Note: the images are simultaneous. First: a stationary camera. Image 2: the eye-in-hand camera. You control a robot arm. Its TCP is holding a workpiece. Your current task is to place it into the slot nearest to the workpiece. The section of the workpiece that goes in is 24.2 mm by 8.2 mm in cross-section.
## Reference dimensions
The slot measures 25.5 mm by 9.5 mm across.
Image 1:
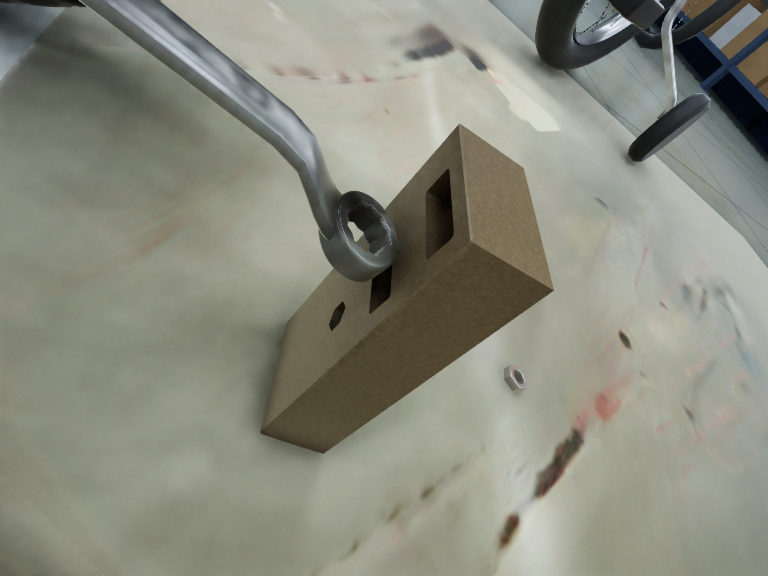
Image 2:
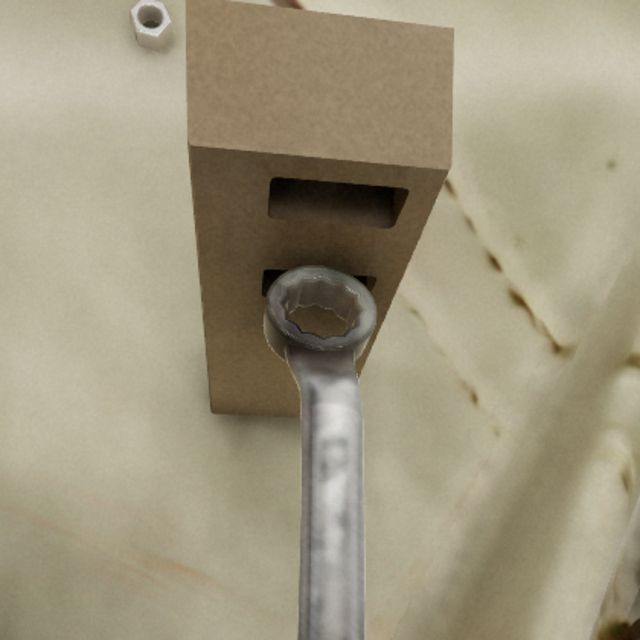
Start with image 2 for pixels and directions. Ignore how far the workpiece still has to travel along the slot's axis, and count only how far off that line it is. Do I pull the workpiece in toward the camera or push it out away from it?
Push it out away from the camera, 4 mm.
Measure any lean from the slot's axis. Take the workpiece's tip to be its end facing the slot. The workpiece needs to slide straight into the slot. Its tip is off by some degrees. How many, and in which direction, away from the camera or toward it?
8 degrees, away from the camera.
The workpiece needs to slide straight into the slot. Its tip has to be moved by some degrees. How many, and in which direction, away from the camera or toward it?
8 degrees, toward the camera.
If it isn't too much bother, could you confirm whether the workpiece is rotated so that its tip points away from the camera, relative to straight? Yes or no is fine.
Yes
